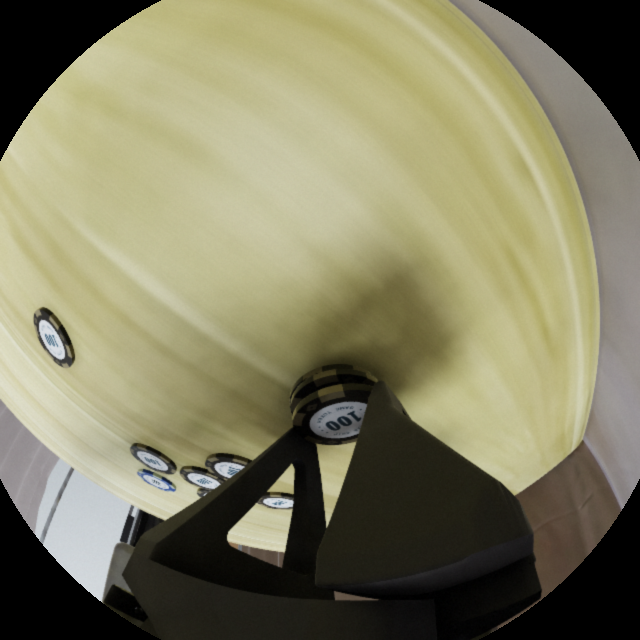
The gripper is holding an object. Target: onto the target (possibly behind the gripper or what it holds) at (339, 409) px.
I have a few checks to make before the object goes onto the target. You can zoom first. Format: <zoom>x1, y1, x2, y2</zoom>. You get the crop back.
<zoom>260, 310, 420, 470</zoom>
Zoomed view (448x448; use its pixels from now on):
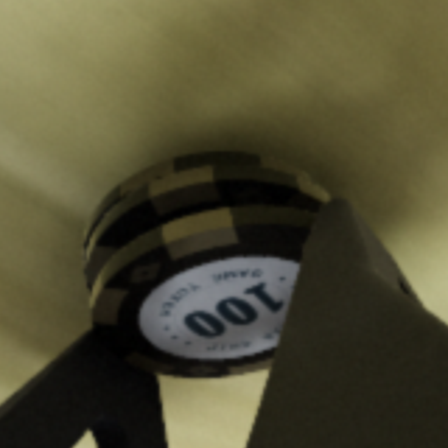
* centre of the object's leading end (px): (229, 295)
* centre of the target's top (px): (221, 279)
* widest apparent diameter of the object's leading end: 275 px
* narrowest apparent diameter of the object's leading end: 151 px
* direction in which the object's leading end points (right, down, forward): [-0.09, -0.54, 0.83]
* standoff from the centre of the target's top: 3.0 mm
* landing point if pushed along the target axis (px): (227, 280)
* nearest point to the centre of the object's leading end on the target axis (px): (223, 294)
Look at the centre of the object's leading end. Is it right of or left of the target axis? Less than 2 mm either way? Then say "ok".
ok
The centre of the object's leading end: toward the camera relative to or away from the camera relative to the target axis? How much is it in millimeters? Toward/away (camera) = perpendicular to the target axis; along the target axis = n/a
away, 0.5 mm
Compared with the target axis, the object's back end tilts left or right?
right
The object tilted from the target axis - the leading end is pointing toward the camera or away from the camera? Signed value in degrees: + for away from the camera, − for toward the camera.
-4.6
